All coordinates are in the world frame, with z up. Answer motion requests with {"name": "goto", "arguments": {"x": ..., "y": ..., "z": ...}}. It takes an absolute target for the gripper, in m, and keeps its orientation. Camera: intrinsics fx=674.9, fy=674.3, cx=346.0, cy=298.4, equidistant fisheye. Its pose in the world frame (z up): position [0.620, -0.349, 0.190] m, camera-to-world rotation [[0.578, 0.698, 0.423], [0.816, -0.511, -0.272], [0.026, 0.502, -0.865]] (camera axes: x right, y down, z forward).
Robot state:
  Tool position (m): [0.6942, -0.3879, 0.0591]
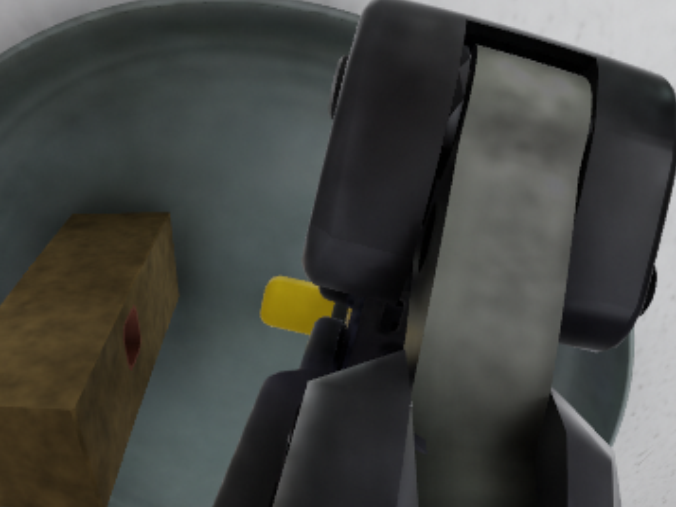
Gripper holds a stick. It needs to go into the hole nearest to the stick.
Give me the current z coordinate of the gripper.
0.0591
